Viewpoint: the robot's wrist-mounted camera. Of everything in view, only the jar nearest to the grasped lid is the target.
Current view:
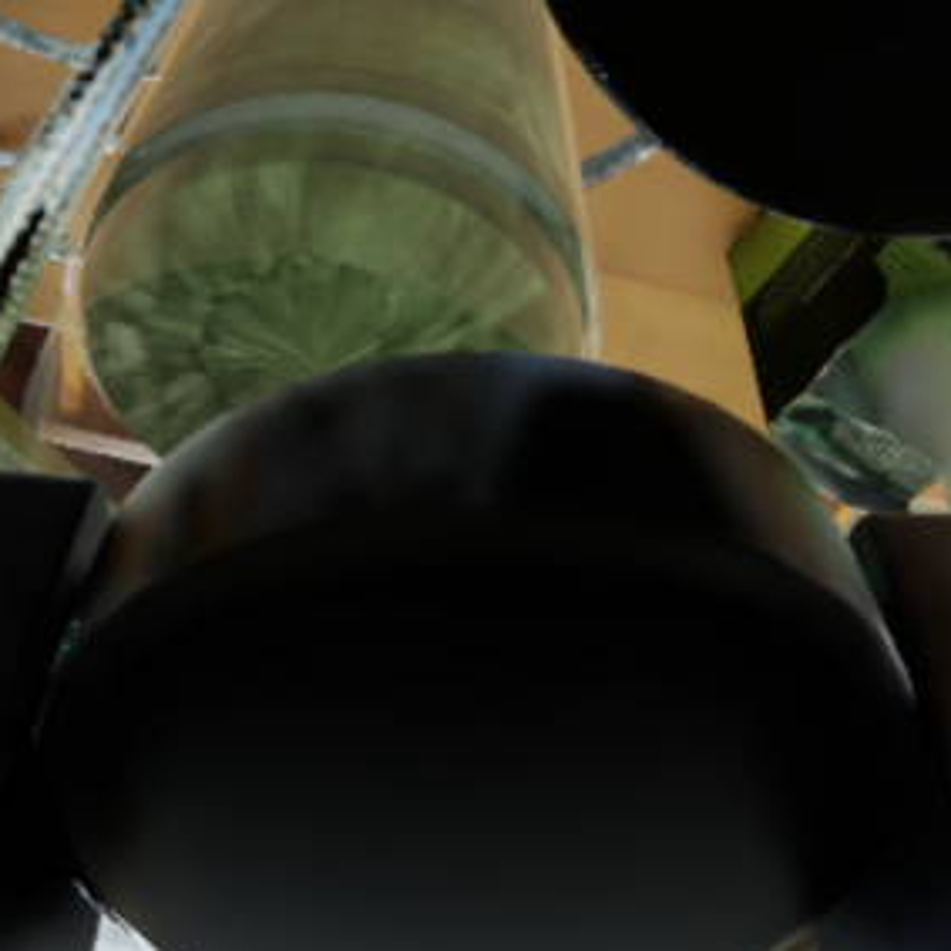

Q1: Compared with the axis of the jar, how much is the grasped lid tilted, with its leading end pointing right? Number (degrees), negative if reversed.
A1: 0

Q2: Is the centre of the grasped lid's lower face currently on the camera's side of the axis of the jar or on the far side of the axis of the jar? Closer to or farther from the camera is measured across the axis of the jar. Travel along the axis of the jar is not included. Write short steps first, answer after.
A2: Leading end at (472, 690), jar at (322, 370)
Gap along the axis ≈ 26.9 mm
Pushed straight on, it lands at (473, 368)
Its miss has a component of 13.1 px towards the camera
Scale that way ≈ 9.61 px/mm
Offset = 13.1 / 9.61 = 1.4 mm
Answer: camera's side

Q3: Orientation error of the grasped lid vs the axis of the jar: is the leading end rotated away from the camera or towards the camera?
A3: away
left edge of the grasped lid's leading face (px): (87, 653)
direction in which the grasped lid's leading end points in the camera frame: [0.02, -0.46, 0.89]
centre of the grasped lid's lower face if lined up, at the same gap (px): (276, 686)
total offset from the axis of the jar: 11.4 mm
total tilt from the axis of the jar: 14°
